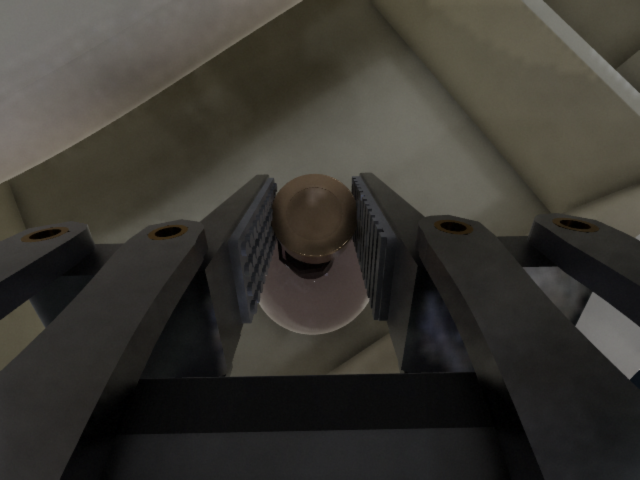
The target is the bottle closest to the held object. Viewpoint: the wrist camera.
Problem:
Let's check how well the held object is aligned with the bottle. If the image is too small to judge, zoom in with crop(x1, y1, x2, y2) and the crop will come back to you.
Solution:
crop(230, 140, 400, 310)
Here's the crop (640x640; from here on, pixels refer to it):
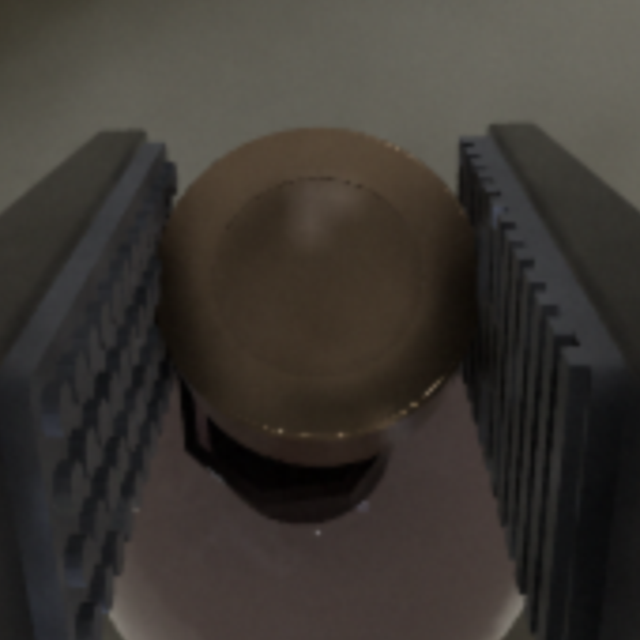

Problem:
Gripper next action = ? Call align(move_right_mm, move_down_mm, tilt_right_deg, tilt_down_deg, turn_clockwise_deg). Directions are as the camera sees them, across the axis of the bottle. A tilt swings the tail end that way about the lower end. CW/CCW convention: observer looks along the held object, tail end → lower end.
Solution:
align(-3.2, 6.5, -1, 1, 0)

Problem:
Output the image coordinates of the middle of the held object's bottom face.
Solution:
x=321, y=323

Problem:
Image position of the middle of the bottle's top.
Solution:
x=289, y=391

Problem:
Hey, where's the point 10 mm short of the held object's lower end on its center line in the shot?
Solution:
x=319, y=292

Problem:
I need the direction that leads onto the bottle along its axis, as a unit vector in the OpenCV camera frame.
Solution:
[0.02, 0.23, 0.97]

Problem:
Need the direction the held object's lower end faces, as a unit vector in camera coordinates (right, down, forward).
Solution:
[0.00, 0.24, 0.97]

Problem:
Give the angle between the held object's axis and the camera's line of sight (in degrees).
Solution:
17°

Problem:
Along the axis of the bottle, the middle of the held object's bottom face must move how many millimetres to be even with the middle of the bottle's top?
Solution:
Unclear when looking along the axis: about 0 to 9 mm. A side view would settle it.

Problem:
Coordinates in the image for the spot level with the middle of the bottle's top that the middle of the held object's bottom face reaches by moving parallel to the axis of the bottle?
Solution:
x=321, y=328

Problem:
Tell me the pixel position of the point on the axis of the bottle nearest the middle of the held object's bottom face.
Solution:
x=288, y=387
